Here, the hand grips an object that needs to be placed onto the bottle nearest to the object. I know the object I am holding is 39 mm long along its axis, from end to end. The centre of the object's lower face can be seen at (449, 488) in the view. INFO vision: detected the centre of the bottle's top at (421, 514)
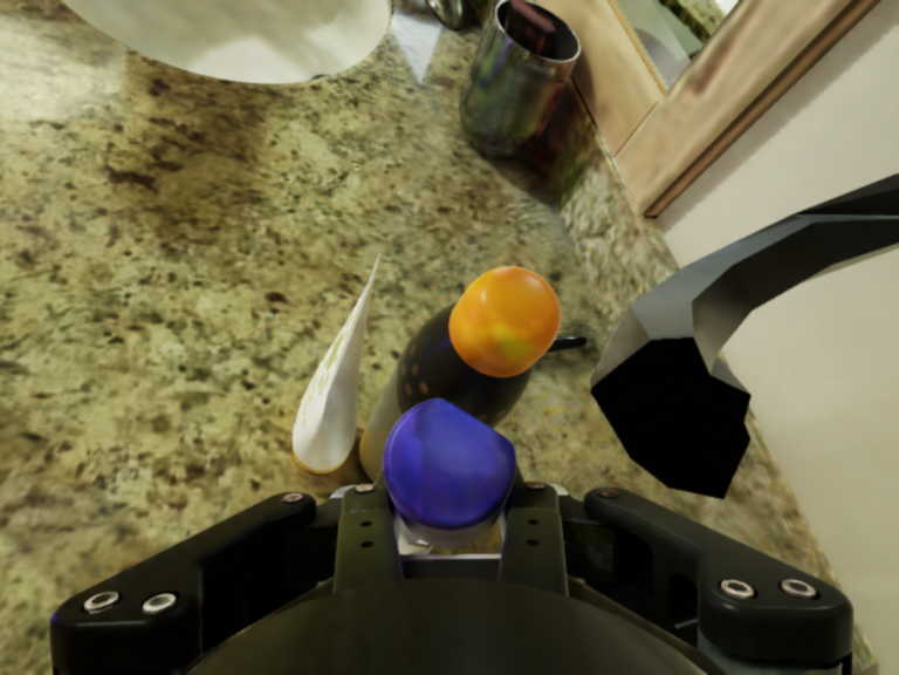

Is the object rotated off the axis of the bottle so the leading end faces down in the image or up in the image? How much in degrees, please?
9° down

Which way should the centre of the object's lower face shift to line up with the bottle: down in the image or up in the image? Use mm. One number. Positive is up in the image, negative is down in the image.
-3.2

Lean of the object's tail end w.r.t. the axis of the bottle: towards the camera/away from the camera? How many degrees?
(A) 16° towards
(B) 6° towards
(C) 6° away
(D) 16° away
A

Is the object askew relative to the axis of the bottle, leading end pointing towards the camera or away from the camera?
away

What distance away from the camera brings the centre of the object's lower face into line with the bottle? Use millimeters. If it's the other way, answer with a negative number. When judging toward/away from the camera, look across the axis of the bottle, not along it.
-1.5

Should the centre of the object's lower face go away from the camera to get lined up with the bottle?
no

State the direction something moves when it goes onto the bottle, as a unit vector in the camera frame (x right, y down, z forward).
[-0.31, 0.45, 0.84]

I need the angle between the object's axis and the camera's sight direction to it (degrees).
11

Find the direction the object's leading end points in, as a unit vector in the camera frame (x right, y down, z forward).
[0.00, 0.48, 0.88]

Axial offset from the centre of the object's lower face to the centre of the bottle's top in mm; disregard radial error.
34.3 mm

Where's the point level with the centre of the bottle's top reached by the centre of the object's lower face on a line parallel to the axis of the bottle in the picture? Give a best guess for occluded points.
(421, 504)
